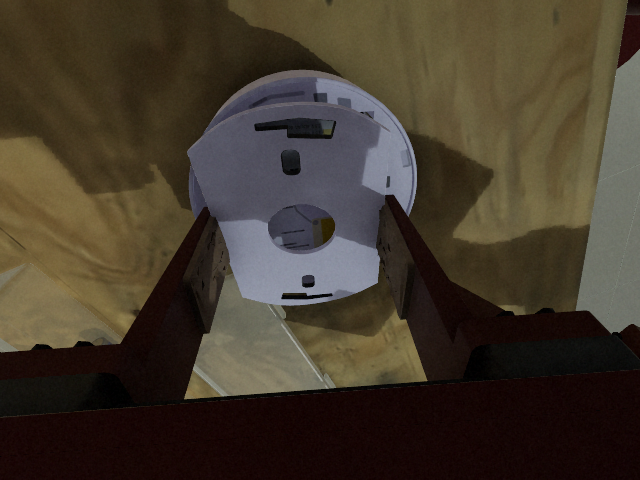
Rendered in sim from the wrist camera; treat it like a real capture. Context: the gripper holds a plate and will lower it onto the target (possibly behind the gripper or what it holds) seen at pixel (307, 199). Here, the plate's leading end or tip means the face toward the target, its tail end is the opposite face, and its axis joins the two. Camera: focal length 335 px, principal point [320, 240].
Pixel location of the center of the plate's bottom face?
[300, 227]
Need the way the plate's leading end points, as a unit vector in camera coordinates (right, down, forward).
[-0.06, -0.71, 0.71]
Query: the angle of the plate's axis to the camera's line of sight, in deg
43°
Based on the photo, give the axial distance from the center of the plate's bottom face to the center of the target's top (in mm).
23 mm
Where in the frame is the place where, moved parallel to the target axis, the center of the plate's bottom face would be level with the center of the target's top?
[296, 198]
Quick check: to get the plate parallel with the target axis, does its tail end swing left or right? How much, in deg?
right, 5°
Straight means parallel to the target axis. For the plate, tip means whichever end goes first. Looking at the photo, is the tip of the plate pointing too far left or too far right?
It's pointing too far right.
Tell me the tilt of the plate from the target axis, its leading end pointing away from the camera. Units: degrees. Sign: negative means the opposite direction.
-10
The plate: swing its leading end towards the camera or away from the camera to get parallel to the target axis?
away
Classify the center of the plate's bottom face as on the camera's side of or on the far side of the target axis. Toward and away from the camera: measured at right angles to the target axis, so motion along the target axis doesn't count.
camera's side
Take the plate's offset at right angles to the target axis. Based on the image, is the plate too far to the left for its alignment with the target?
Yes
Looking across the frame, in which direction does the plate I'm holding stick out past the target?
To the left.
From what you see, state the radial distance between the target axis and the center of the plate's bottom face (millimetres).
5 mm
